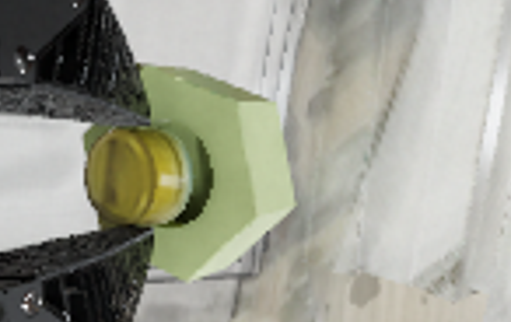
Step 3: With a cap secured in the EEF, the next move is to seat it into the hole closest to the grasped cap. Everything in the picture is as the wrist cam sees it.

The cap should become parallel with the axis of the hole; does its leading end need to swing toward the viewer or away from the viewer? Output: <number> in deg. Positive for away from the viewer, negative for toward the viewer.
4.5

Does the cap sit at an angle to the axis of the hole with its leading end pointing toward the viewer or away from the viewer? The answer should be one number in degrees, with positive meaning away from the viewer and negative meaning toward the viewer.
-4.5

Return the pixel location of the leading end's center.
[154, 176]

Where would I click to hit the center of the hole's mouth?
[165, 174]

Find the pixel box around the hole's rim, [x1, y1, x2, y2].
[120, 119, 212, 228]

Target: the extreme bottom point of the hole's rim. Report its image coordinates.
[173, 228]

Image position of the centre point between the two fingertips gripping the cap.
[137, 176]

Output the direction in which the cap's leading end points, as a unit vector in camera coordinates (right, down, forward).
[0.42, -0.03, 0.91]

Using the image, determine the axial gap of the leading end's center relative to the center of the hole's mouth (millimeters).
2.9

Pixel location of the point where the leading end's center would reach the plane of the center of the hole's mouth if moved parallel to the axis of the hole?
[160, 175]
